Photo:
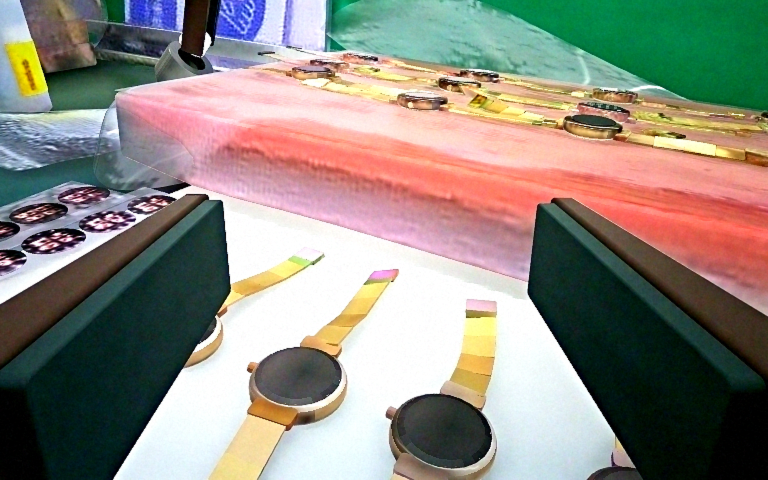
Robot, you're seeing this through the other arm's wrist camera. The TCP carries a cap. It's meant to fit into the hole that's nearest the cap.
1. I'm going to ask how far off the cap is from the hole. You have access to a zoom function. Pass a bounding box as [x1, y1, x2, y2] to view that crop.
[120, 0, 220, 100]
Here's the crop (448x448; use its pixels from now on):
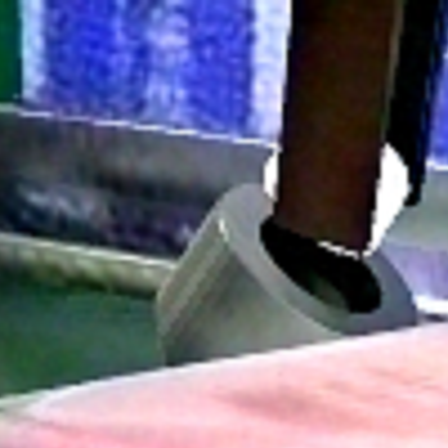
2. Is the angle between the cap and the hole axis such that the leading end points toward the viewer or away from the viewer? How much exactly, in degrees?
toward, 1°
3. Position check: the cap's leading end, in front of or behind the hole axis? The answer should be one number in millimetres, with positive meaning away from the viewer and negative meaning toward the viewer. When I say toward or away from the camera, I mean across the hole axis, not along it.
0.5
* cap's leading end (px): (320, 209)
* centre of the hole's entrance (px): (322, 264)
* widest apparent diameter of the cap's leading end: 135 px
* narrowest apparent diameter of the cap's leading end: 54 px
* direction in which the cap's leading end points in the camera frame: [-0.69, 0.56, 0.46]
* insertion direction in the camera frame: [-0.68, 0.56, 0.48]
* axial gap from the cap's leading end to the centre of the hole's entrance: 11.2 mm
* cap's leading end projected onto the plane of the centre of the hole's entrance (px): (296, 244)
